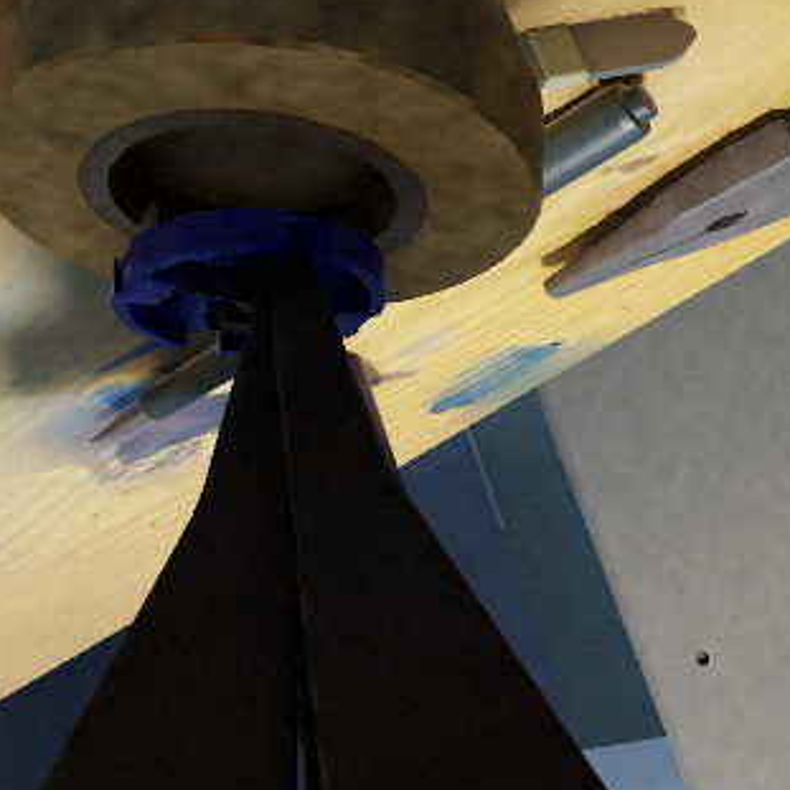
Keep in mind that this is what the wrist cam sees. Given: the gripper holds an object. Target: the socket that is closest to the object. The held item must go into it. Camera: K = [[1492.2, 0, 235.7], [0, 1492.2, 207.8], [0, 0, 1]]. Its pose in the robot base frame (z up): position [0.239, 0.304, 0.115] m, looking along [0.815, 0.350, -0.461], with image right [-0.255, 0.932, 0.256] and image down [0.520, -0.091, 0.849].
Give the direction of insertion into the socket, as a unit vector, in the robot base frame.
[-0.12, 0.33, -0.94]
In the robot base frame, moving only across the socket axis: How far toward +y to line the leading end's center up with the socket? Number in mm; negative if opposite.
0.0
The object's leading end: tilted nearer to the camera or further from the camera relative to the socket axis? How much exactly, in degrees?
1° further
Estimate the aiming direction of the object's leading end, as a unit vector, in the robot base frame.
[-0.08, 0.23, -0.97]
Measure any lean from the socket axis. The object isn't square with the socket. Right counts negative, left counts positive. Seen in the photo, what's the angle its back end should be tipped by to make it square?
6°
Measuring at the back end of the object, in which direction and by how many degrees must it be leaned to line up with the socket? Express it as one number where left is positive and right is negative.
+6°
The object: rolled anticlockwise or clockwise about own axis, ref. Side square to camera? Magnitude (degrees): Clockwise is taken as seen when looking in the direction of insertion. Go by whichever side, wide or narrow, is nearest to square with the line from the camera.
24° clockwise
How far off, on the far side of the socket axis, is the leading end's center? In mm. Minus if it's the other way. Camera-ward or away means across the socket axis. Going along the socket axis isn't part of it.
0.5
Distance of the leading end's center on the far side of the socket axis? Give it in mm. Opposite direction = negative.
0.5
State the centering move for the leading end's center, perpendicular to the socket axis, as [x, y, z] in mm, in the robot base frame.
[-0.5, 0.0, 0.1]
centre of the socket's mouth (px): (251, 198)
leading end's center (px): (247, 226)
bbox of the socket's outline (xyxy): [107, 125, 396, 261]
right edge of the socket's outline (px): (396, 214)
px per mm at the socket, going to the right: 9.8
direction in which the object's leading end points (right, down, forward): [-0.01, -0.89, 0.46]
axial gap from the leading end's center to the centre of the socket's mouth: 2.9 mm
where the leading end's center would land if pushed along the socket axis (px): (250, 201)
